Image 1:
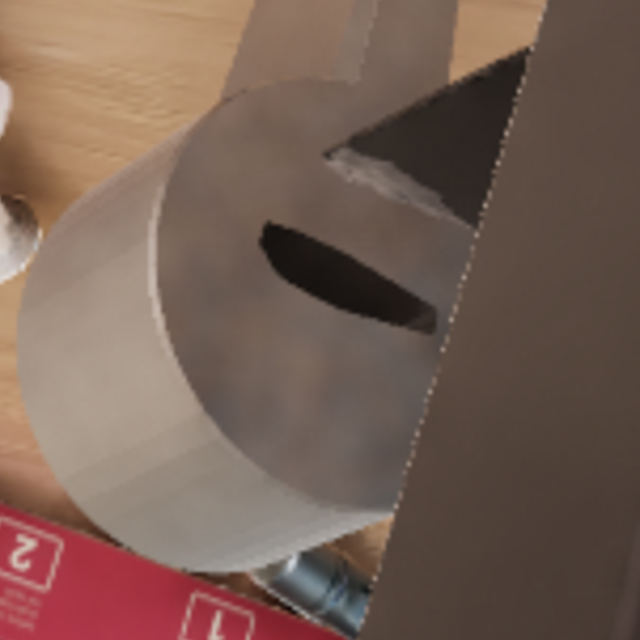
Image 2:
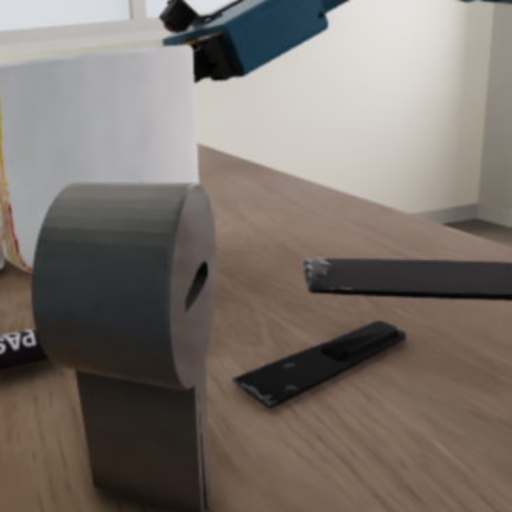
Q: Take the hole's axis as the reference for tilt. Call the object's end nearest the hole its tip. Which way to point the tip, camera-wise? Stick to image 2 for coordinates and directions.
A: Toward the camera.

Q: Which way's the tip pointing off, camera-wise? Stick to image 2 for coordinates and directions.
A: Away from the camera.

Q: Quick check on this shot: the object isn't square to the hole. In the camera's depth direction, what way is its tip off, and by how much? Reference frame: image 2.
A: Away from the camera, 2°

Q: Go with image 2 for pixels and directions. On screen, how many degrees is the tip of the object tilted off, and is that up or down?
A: 3°, down

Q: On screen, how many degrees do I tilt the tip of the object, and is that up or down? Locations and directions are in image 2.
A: 3°, up

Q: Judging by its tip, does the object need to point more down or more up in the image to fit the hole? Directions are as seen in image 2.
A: up

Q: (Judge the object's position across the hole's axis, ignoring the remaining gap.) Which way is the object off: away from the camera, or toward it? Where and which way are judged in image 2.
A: away

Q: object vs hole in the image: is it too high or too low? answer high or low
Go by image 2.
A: high
